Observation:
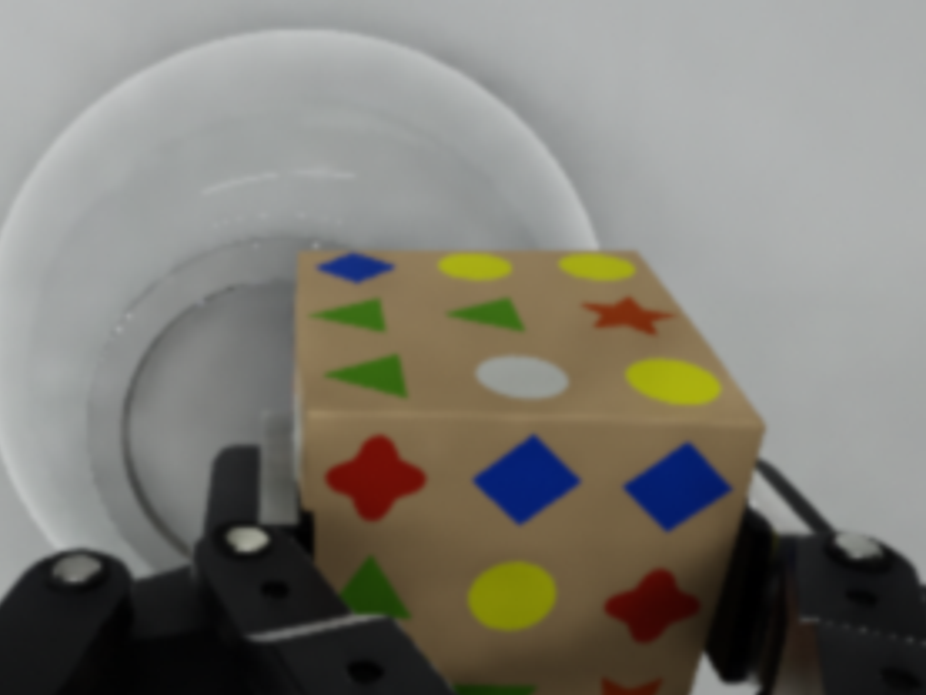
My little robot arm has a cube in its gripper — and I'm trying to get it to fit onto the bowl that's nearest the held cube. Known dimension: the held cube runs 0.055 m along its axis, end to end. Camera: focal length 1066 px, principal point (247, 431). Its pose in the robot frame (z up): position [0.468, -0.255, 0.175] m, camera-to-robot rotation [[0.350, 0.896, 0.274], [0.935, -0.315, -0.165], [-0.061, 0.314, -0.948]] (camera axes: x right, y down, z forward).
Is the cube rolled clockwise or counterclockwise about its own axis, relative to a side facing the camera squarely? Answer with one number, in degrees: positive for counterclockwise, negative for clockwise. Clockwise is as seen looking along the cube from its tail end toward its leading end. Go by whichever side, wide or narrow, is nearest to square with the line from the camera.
-19
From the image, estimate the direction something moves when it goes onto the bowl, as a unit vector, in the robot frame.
[0.00, 0.00, -1.00]
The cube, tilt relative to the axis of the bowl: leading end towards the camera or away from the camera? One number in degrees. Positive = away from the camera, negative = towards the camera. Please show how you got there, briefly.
If it were straight, the cube would be seen about 18° from end-on
It's seen about 29° from end-on
Its tail end leans 29 - 18 = 11° away from the camera, so its leading end points towards the camera
Answer: -11
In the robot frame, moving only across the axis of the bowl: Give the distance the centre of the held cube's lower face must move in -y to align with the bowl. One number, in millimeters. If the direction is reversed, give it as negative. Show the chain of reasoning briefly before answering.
Move right ≈ -30.1 mm, along [0.19, 0.98, 0.00]
Move away from the camera ≈ 6.3 mm, along [0.98, -0.19, 0.00]
y: -30.1 × 0.98 + 6.3 × -0.19 = -30.7 mm
Answer: 30.7
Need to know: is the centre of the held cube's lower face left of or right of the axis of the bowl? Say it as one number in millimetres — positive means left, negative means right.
-30.1
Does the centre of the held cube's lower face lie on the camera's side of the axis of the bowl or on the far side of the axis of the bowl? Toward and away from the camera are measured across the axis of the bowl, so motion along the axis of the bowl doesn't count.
camera's side
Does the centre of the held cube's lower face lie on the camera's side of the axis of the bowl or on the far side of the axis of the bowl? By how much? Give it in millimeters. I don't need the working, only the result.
6.3 mm to the camera's side
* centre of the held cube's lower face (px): (450, 395)
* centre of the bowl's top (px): (284, 442)
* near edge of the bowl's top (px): (250, 241)
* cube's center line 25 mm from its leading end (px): (474, 473)
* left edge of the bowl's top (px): (88, 469)
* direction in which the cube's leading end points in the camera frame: [0.03, -0.50, 0.87]
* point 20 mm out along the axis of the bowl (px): (280, 481)
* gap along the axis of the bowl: 6.6 mm
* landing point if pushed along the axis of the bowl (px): (446, 385)
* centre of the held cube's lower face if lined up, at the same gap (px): (283, 454)
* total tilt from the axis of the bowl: 12 deg
